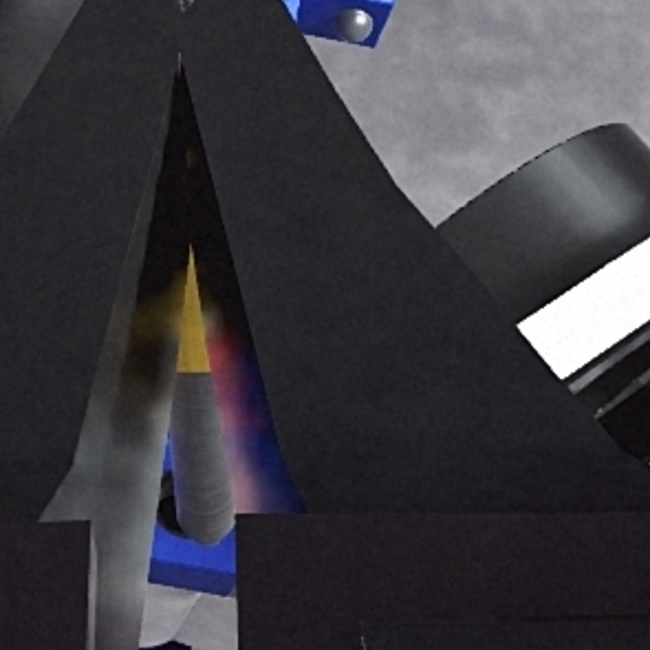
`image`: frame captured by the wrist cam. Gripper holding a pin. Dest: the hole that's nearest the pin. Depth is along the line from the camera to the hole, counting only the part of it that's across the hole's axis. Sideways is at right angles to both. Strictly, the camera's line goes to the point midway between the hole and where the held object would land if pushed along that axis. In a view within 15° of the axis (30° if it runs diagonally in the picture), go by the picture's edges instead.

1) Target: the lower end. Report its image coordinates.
(207, 530)

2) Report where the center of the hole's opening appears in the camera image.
(187, 502)

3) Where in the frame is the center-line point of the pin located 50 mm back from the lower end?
(194, 312)

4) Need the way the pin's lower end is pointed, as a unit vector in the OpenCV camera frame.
[0.03, 0.65, 0.76]

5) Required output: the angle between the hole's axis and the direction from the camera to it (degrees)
20.4°

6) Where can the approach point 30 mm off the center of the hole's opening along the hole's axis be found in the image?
(226, 413)

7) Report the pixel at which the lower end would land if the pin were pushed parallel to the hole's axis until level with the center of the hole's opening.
(193, 561)

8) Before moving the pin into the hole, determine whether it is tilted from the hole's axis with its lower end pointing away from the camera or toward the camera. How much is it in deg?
Toward, 1.0°

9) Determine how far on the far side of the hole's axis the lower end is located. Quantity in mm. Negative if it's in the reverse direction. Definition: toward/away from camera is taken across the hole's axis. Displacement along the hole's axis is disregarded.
-6

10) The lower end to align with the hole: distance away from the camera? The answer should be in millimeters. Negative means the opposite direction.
6

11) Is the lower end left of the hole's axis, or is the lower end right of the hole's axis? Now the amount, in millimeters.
Right, 4 mm

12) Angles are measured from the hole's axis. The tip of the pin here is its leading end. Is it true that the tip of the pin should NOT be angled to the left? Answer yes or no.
no
